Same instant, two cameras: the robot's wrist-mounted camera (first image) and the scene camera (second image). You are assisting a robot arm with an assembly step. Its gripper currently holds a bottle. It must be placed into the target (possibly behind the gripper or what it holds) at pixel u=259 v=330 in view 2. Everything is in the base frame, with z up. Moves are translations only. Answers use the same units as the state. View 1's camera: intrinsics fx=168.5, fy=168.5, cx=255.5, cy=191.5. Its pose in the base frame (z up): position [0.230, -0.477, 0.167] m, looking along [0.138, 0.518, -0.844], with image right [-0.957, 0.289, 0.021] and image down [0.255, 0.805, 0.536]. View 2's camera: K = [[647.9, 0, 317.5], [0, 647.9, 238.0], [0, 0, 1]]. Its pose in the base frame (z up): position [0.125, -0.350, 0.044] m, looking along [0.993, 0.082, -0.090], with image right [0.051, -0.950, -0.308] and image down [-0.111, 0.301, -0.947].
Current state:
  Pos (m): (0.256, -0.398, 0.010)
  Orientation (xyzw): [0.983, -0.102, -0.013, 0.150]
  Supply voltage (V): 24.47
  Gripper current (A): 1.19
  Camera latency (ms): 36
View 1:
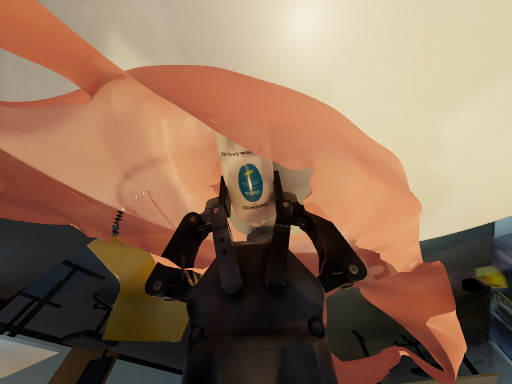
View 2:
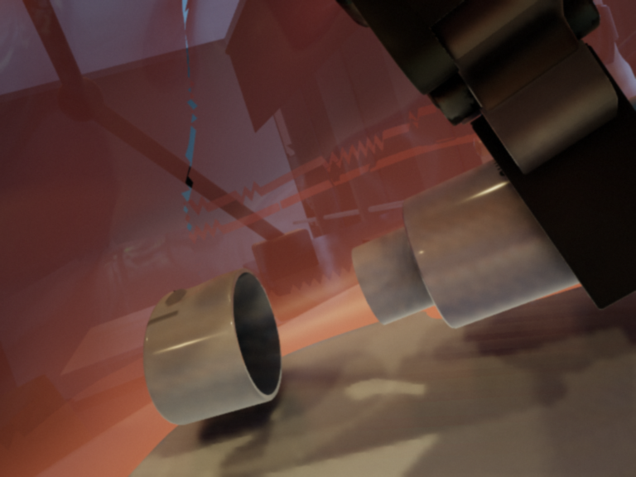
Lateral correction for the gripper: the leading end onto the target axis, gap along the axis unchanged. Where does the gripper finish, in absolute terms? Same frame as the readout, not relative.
(0.256, -0.398, 0.008)
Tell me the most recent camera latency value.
36 ms
